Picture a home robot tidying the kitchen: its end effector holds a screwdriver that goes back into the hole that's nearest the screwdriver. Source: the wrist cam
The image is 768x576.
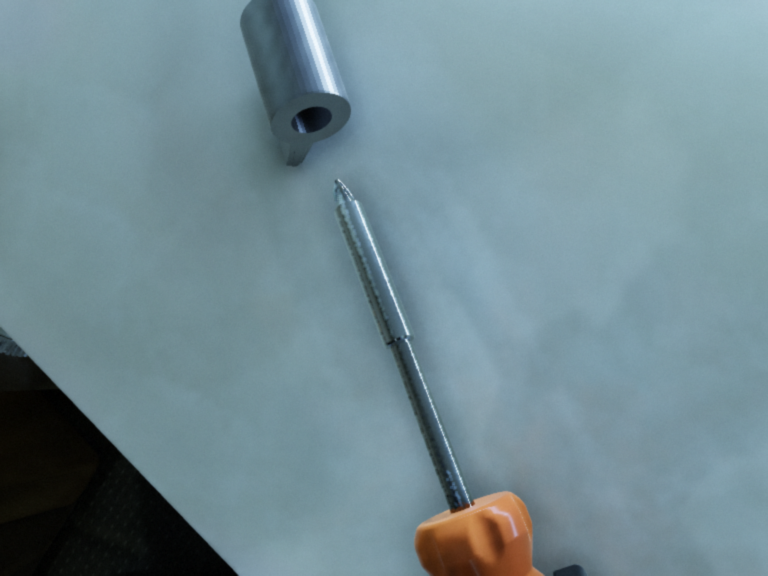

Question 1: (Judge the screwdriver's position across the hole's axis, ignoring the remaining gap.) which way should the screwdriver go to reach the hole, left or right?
left

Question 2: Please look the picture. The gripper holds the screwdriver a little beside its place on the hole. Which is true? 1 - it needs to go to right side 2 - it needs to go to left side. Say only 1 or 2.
2

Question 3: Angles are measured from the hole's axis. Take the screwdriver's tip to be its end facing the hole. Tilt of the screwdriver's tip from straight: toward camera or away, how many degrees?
Away, 7°

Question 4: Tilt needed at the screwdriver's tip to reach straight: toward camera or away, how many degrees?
Toward, 7°

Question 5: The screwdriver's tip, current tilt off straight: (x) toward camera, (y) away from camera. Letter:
y

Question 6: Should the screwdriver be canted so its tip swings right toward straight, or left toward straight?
Right
